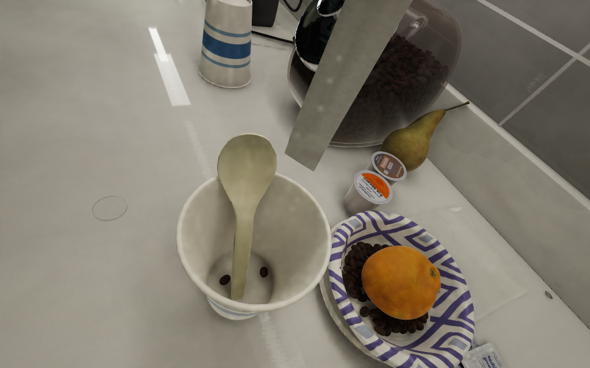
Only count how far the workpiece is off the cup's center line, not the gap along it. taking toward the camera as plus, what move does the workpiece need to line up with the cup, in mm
-6.3 mm
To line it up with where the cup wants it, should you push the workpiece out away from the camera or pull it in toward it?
Push out
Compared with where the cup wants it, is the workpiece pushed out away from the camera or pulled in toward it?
Pulled in
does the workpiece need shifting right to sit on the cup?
no
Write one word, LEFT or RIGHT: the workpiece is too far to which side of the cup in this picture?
RIGHT
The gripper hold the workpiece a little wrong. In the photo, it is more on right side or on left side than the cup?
Right side
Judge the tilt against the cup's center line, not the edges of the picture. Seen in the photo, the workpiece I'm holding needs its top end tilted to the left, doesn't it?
Yes
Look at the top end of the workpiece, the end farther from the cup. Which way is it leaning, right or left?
Right
